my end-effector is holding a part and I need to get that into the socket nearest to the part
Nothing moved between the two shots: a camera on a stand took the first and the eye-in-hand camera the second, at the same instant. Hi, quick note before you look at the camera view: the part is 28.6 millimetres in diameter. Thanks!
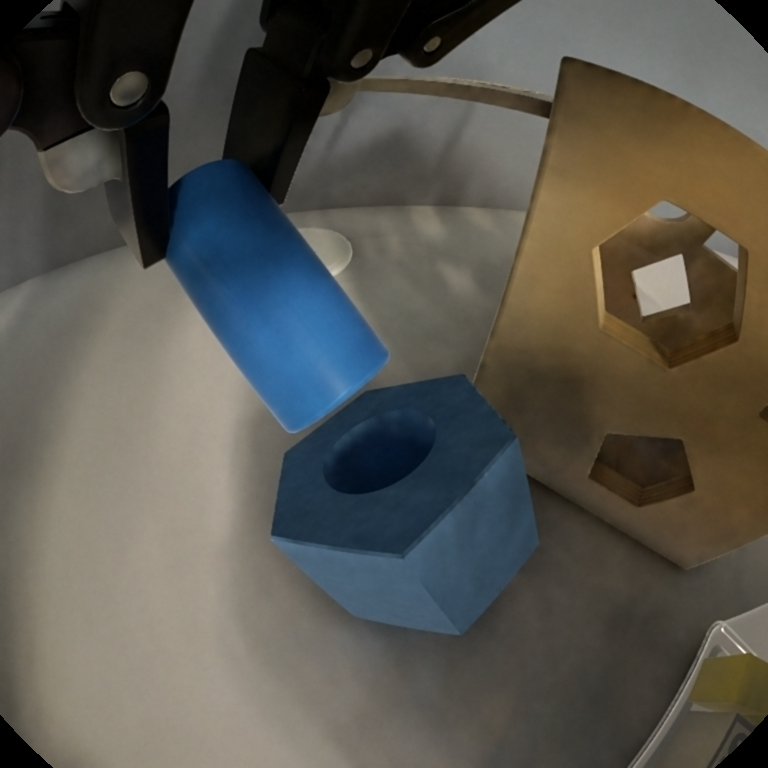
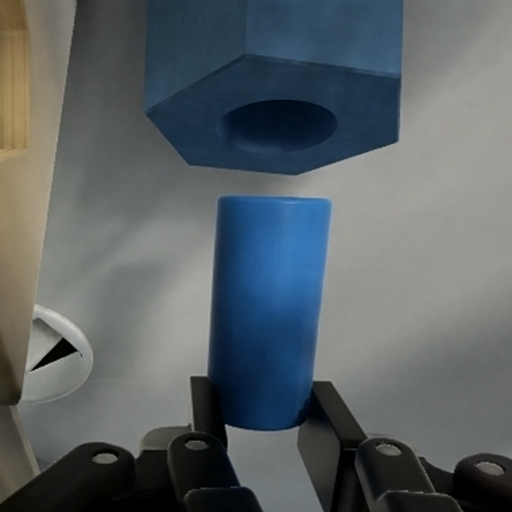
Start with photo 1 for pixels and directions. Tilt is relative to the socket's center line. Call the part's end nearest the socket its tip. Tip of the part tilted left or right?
Right

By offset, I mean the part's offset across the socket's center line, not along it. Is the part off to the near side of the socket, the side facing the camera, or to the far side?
far

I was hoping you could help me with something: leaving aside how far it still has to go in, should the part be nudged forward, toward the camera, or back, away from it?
forward

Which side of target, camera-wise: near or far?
Far.

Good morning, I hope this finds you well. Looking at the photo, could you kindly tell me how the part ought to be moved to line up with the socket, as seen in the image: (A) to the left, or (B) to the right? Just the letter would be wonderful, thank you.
B

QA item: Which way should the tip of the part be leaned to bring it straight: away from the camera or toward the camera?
The tip should be leaned 16° away from the camera.
